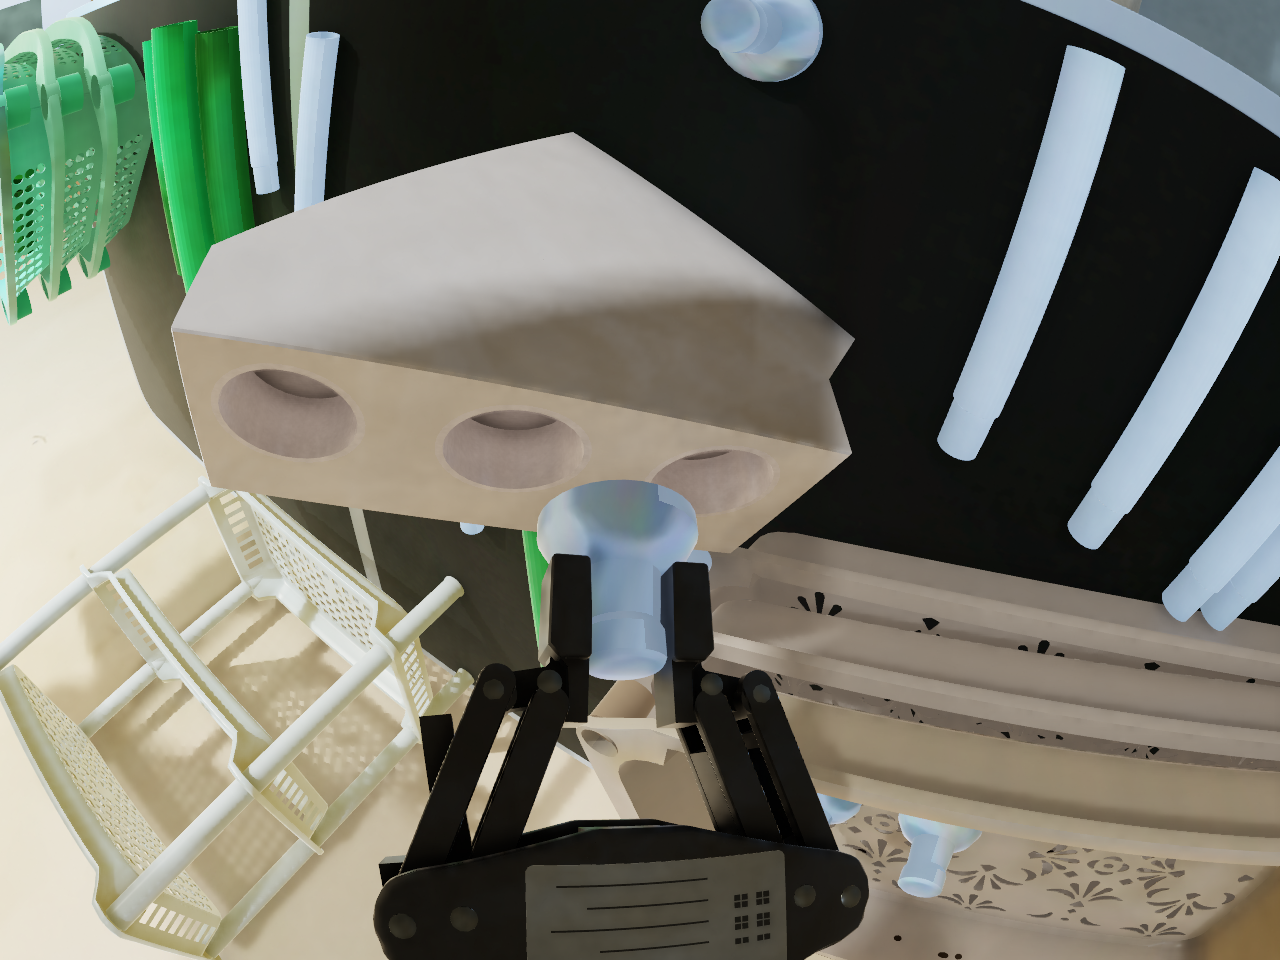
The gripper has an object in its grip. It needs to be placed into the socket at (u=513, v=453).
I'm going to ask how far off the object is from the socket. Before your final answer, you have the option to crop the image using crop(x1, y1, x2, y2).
crop(270, 340, 830, 900)
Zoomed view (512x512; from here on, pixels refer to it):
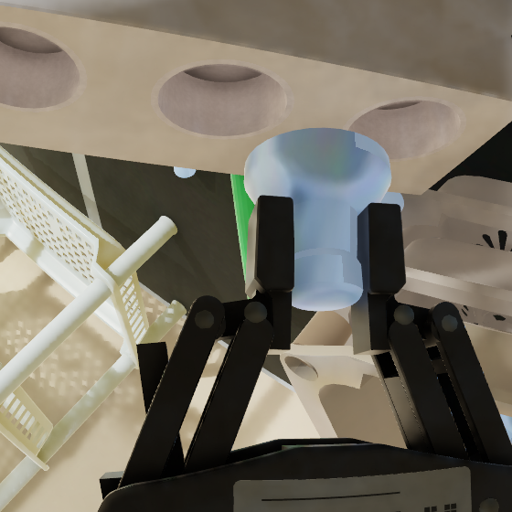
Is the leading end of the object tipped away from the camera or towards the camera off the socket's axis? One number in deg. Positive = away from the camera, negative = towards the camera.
5
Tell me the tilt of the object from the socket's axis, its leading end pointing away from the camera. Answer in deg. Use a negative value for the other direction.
5
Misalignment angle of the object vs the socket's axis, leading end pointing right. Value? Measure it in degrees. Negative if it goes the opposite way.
2
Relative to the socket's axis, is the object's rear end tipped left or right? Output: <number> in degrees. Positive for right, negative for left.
-2
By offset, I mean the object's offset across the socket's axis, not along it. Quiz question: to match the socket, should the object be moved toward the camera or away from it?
Away from it
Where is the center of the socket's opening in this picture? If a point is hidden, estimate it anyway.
[222, 103]
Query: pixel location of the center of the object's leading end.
[317, 170]
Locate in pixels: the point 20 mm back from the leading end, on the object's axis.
[320, 245]
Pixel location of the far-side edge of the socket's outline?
[226, 136]
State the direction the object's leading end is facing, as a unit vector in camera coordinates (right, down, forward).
[-0.06, -0.81, 0.59]
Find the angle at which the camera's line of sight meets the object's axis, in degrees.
58
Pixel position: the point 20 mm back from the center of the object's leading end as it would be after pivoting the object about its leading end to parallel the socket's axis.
[323, 248]
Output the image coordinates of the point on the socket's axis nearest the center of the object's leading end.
[221, 188]
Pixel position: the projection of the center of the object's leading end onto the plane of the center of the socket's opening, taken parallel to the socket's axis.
[310, 82]
